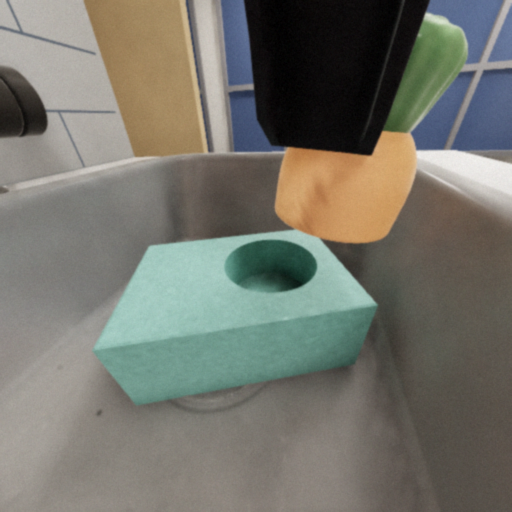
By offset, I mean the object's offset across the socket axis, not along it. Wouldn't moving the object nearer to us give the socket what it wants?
No
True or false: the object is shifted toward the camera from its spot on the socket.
True
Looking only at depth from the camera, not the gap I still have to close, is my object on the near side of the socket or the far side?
It's on the near side.
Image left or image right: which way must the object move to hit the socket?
Image left
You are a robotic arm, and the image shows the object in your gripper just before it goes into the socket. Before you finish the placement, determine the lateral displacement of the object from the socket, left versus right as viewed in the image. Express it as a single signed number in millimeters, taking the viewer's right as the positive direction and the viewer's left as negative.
+21.1 mm
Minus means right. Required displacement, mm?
21.1 mm
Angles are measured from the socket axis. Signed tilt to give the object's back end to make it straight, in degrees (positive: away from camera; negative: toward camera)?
+2°
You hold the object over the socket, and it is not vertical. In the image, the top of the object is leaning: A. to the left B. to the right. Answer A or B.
B
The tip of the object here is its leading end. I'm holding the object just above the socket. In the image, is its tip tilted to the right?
No
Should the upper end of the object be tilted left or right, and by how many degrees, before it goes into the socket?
Left, 8 degrees
